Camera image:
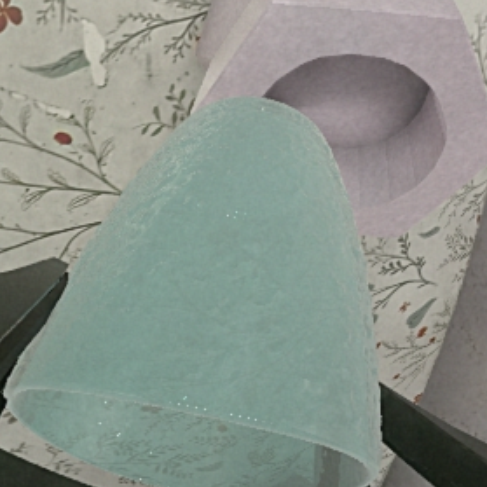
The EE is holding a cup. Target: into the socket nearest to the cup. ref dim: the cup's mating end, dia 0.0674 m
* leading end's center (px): (251, 160)
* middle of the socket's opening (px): (348, 141)
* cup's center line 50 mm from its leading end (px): (226, 284)
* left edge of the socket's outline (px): (249, 132)
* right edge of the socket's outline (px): (444, 147)
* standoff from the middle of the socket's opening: 13.8 mm
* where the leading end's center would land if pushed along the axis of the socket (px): (257, 134)
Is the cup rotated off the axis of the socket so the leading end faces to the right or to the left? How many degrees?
left, 1 degree
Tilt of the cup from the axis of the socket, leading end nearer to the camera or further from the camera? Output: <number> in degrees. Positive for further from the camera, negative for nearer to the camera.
+1
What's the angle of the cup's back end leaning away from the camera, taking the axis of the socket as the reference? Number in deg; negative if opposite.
-1
